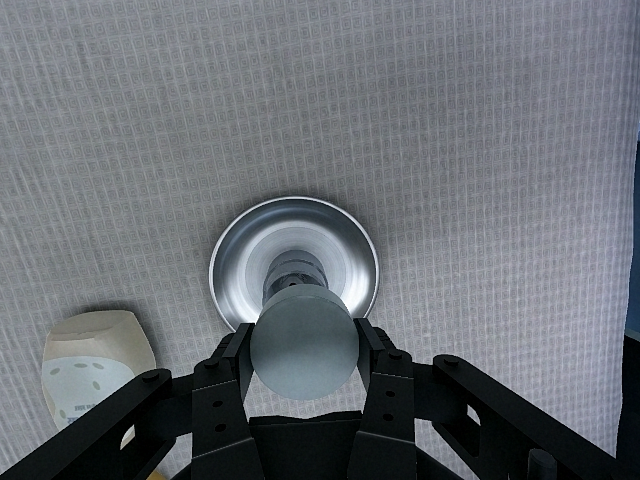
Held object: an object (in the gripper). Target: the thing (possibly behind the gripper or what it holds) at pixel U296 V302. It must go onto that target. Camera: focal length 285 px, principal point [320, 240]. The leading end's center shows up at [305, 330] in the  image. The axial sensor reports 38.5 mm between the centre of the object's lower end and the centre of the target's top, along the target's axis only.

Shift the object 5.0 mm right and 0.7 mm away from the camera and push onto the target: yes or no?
No. That move goes the wrong way. Tilt the object's tail end 5.9° away from the camera, pivoting on its leading end. Shift the object 5.0 mm left and 0.7 mm away from the camera. Then guide it straight on.
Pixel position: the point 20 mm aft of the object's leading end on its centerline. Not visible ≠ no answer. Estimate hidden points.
[305, 347]
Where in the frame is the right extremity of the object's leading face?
[352, 328]
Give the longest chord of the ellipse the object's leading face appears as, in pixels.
95 px
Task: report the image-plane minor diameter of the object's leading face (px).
91 px
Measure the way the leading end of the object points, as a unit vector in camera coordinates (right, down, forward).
[-0.06, -0.10, 0.99]
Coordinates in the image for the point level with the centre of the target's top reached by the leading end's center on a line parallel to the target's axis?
[303, 301]
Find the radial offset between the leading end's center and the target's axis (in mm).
5.1 mm
